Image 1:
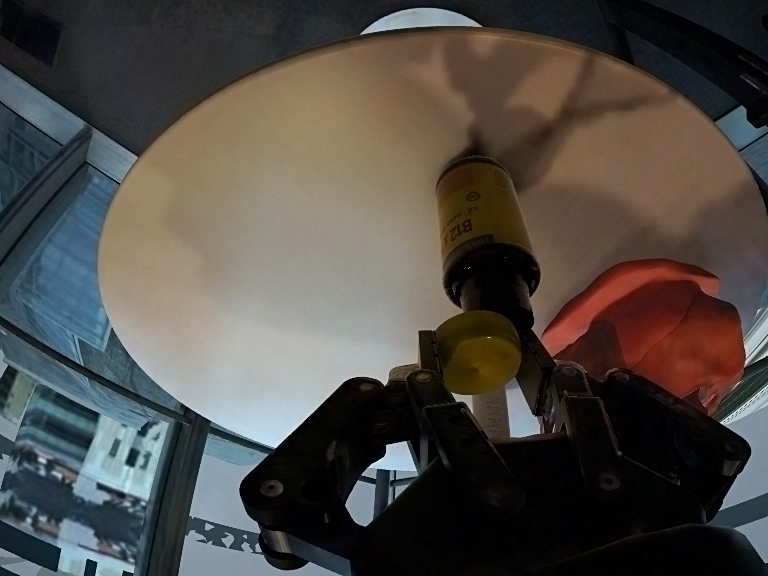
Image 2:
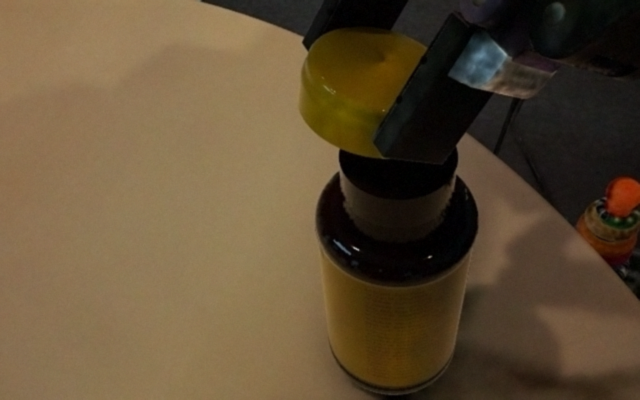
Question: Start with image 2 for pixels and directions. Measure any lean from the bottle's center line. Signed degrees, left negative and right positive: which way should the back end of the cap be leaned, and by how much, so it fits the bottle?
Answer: -14°
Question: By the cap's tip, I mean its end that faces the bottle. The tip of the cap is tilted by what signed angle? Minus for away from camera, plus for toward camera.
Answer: +4°
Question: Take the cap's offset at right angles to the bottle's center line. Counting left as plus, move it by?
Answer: -8.2 mm
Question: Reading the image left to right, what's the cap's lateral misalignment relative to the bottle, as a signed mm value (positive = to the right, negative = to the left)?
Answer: -8.2 mm
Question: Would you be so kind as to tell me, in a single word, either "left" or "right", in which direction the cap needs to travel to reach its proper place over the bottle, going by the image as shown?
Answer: right
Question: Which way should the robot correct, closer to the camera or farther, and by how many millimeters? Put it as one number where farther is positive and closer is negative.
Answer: -9.8 mm
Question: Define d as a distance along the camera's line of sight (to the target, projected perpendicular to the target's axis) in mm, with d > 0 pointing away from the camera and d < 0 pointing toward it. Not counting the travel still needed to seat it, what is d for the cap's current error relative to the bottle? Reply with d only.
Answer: 9.8
